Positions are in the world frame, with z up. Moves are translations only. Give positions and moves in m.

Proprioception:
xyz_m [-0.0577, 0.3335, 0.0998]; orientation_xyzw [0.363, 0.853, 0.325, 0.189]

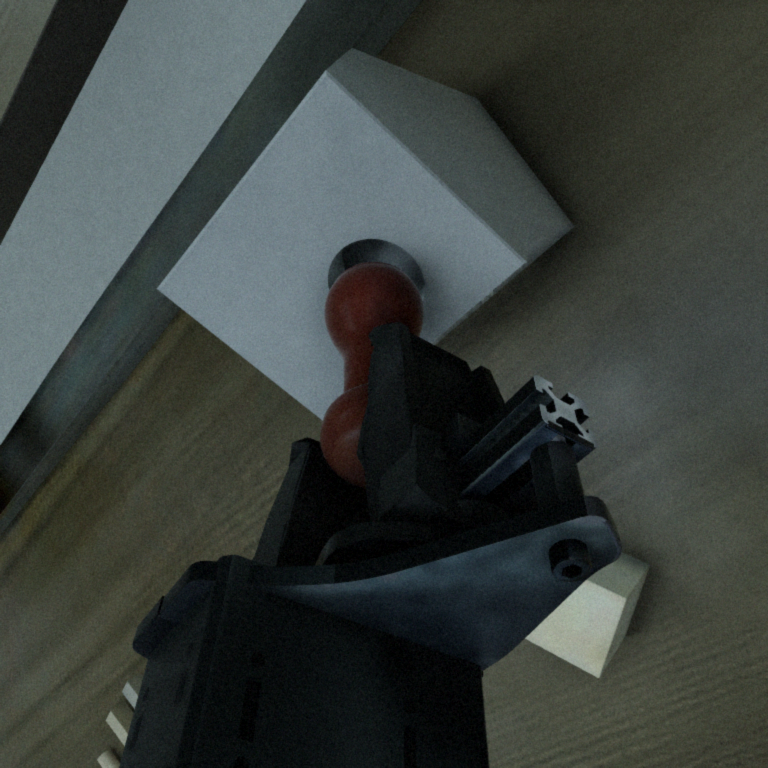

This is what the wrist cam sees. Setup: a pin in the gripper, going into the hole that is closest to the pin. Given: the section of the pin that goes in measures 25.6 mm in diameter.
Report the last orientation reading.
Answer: [0.363, 0.853, 0.325, 0.189]
